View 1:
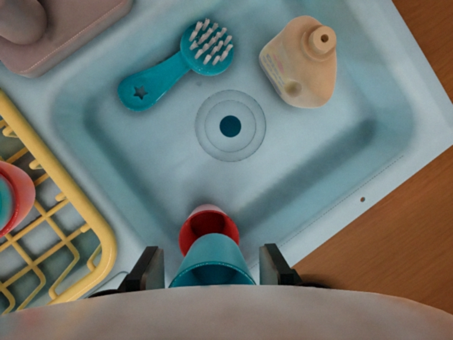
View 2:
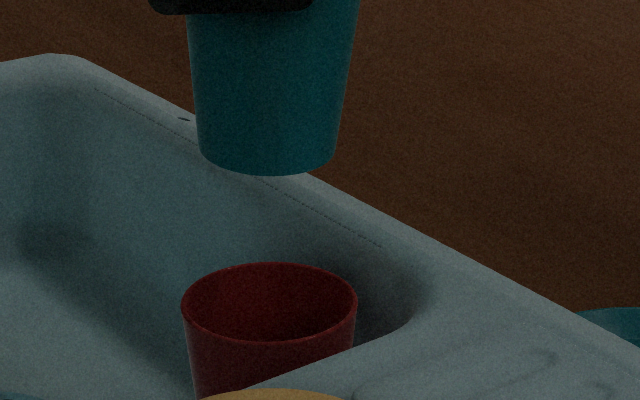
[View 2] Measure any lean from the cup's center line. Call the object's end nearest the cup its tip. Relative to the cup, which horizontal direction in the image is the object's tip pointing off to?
Left
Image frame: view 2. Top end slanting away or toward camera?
toward
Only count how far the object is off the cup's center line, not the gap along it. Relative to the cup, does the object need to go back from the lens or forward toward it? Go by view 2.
Forward toward the lens, 2.0 mm.
